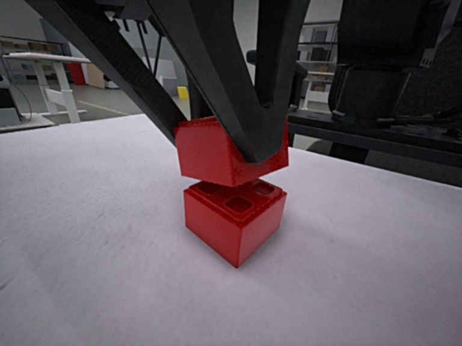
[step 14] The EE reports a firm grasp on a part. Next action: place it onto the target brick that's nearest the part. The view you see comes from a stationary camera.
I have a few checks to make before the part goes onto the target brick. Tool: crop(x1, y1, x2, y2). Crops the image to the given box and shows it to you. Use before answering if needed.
crop(170, 100, 330, 260)
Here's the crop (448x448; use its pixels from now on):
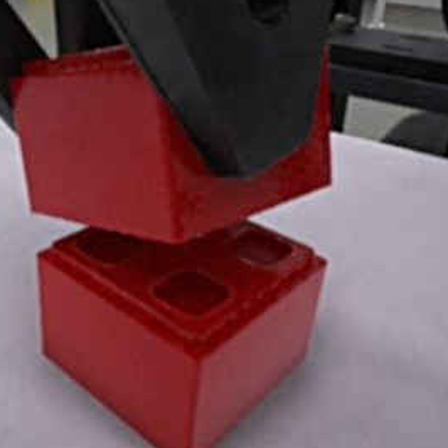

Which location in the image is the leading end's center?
[179, 199]

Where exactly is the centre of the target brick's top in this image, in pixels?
[185, 245]

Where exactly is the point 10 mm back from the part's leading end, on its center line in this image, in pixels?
[172, 129]

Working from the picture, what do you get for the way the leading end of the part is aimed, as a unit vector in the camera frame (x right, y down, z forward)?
[0.10, 0.97, 0.23]

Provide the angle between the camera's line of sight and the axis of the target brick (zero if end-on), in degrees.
58°

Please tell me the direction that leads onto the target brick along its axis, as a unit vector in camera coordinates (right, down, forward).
[-0.06, 0.89, 0.46]

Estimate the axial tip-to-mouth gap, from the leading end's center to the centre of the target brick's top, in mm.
6.7 mm

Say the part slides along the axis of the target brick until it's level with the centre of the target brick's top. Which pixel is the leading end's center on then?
[176, 239]

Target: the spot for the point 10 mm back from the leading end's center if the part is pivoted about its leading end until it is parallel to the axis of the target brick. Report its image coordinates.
[184, 133]

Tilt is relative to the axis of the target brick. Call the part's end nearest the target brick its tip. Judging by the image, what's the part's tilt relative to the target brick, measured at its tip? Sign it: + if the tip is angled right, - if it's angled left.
10°

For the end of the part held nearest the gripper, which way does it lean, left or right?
left

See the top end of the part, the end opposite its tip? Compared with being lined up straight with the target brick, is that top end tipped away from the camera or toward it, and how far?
Away from the camera, 14 degrees.

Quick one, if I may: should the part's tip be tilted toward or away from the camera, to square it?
Away

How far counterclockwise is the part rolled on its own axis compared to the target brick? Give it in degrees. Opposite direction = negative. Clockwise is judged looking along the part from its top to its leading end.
-4

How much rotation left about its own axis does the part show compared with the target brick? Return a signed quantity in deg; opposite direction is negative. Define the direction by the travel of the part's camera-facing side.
4
